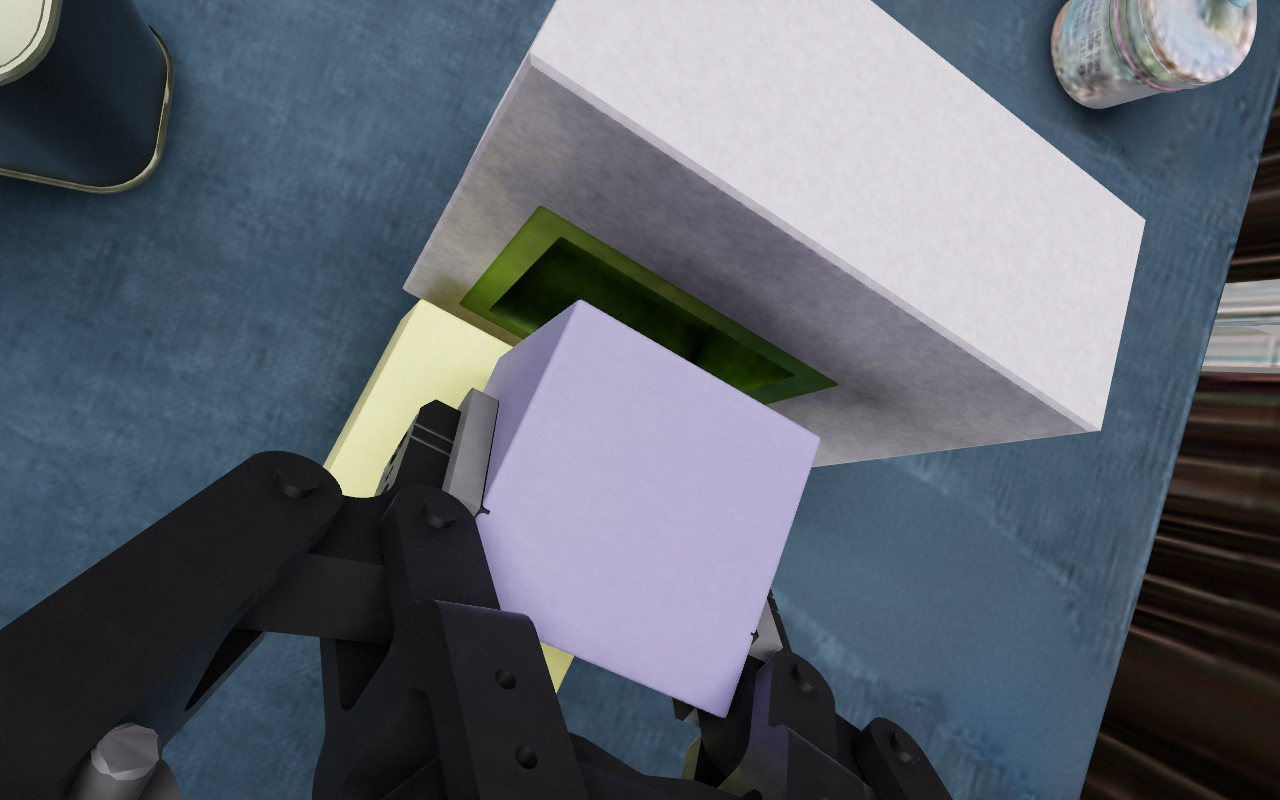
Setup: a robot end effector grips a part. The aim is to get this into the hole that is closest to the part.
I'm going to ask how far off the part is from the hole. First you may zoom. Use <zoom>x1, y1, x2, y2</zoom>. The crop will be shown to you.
<zoom>450, 0, 1190, 740</zoom>
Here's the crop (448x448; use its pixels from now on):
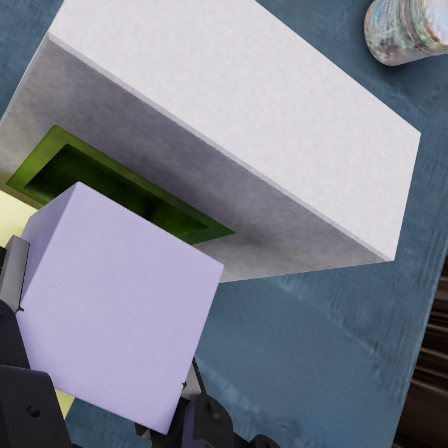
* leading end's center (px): (118, 237)
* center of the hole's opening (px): (107, 205)
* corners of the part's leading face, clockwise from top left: (29, 215), (78, 179), (225, 264), (146, 277)
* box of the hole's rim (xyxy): [23, 142, 209, 249]
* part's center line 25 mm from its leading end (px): (88, 309)
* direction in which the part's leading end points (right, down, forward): [0.37, -0.88, 0.30]
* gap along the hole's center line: 17 mm
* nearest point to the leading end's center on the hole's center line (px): (90, 245)
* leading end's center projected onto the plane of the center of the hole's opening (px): (136, 194)

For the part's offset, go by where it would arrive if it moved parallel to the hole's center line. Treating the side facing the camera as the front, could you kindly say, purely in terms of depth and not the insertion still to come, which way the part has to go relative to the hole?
Toward the back

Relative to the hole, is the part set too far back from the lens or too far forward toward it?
Too far forward toward the lens, 20 mm.

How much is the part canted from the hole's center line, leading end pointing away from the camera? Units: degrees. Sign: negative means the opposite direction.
-0.5
